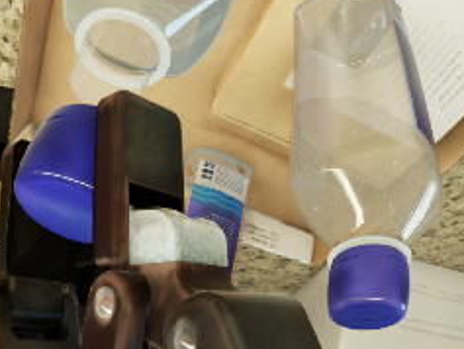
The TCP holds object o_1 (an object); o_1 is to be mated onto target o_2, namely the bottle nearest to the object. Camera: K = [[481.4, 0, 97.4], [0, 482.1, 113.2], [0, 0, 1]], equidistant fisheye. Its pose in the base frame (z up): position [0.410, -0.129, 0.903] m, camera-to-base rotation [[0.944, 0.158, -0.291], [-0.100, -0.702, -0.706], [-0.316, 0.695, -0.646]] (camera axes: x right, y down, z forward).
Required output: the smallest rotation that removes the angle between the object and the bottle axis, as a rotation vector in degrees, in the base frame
[0, 1, 0]
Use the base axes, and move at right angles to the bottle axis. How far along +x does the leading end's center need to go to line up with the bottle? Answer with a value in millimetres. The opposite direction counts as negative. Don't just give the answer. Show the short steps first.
Move right ≈ -4.9 mm, along [0.93, -0.37, 0.00]
Move to the far side ≈ 7.0 mm, along [-0.37, -0.93, 0.00]
x: -4.9 × 0.93 + 7.0 × -0.37 = -7.1 mm
So: -7.1
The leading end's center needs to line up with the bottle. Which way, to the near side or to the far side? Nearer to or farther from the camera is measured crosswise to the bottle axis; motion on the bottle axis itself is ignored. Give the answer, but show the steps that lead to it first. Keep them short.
Leading end at (98, 144), bottle at (104, 87)
Gap along the axis ≈ 26.0 mm
Pushed straight on, it lands at (126, 78)
Its miss has a component of 16.4 px to the near side
Scale that way ≈ 2.34 px/mm
Offset = 16.4 / 2.34 = 7.0 mm
So: far side
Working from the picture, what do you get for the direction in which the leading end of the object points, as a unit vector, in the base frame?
[0.01, 0.01, -1.00]
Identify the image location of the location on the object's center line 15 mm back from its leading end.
(78, 190)
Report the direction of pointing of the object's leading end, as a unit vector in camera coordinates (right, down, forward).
[0.32, -0.70, 0.64]
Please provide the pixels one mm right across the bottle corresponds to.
3.3
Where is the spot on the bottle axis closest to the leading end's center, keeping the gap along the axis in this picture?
(75, 150)
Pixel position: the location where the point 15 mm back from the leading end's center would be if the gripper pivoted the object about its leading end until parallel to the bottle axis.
(79, 189)
